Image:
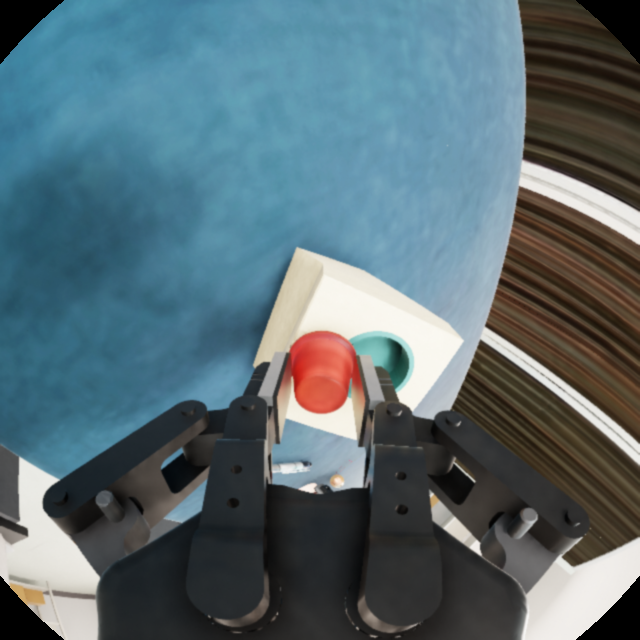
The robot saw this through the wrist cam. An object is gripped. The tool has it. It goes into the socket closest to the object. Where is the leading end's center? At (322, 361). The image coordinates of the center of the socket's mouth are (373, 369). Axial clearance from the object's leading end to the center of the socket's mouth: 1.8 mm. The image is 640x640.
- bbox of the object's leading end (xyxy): [287, 330, 357, 388]
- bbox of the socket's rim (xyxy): [336, 336, 409, 398]
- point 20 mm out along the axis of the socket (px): (380, 393)
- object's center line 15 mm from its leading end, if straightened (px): (322, 379)
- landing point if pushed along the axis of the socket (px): (322, 359)
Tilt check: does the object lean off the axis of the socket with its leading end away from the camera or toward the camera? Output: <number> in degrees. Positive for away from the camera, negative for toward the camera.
-1
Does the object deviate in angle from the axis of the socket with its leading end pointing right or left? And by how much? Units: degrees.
1 deg right
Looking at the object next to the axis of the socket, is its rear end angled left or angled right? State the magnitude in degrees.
1 deg left
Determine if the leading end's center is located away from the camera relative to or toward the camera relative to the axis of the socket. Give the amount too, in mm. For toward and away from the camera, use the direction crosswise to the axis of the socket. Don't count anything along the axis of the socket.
10.4 mm toward
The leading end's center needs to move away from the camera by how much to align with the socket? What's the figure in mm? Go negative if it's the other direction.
10.4
